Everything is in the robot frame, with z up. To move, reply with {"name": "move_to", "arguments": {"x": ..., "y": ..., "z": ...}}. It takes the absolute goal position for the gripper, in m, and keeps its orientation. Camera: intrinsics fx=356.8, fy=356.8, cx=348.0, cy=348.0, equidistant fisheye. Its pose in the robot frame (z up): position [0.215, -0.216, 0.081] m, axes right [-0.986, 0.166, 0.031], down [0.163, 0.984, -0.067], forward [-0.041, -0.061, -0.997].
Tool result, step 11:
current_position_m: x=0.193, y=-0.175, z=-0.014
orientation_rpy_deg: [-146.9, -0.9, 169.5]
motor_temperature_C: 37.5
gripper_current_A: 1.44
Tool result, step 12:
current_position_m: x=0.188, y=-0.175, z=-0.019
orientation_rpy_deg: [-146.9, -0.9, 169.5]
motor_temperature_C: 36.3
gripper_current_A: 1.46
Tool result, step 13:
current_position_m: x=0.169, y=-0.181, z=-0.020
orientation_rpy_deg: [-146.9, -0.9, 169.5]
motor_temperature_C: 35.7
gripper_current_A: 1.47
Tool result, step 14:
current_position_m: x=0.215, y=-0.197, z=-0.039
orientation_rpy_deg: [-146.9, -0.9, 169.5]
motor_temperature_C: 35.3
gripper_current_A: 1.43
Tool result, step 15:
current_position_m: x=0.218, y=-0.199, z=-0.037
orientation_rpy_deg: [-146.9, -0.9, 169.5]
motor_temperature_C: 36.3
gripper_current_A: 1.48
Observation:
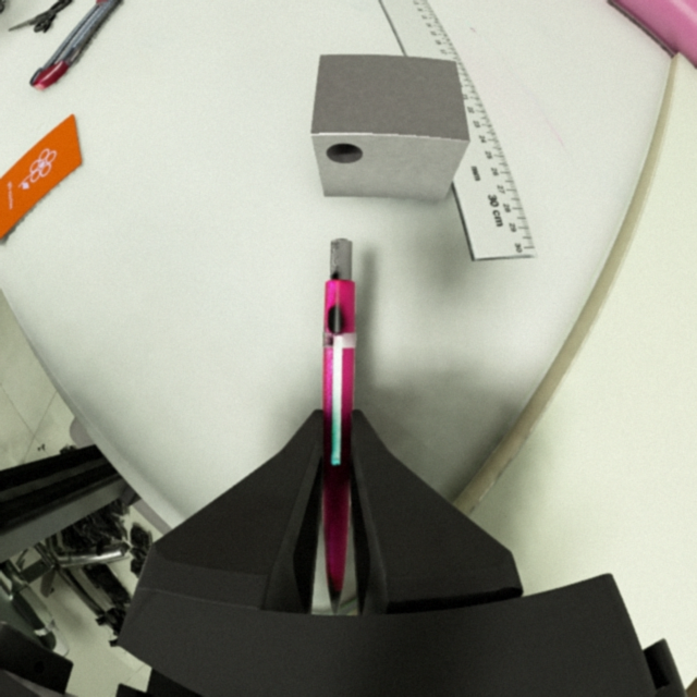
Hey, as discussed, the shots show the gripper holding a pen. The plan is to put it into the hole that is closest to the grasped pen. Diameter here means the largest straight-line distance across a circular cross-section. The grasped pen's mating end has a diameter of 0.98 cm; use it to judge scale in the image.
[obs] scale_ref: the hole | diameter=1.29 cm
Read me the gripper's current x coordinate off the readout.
0.218 m

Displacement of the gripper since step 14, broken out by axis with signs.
x=0.003, y=-0.002, z=0.002
